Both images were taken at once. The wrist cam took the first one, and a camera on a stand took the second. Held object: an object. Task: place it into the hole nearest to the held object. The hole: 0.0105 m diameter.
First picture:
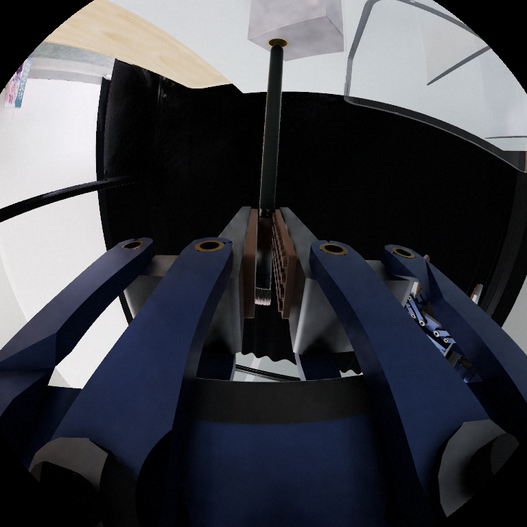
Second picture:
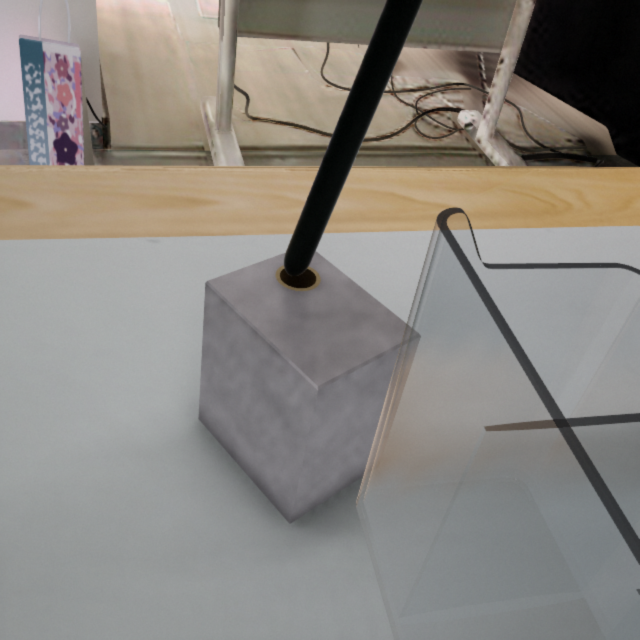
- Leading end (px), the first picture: (277, 45)
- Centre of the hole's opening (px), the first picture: (278, 43)
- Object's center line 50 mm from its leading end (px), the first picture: (273, 111)
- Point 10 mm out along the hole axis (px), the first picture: (277, 55)
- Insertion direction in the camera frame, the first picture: [0.05, -0.91, -0.42]
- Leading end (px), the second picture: (291, 274)
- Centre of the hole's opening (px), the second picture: (298, 276)
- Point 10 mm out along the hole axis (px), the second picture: (302, 248)
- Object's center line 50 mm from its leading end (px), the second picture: (356, 115)
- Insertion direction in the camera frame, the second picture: [-0.15, 0.75, 0.64]
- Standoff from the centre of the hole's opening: 0.5 mm
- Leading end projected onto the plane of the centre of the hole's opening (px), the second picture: (290, 275)
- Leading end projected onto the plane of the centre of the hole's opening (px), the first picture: (277, 44)

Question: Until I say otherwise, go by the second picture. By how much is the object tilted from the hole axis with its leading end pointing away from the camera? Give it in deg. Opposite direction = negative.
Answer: -2

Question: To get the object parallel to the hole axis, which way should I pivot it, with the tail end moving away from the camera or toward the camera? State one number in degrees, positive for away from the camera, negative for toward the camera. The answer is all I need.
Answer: -2

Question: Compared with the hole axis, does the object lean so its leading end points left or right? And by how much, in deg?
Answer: Left, 11°

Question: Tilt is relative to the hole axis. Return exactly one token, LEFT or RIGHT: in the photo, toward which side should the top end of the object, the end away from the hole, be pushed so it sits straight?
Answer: LEFT

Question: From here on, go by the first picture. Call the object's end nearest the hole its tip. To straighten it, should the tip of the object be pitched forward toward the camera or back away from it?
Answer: The tip should be pitched forward toward the camera.

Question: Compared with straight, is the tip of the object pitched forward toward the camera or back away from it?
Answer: The tip is pitched back away from the camera.
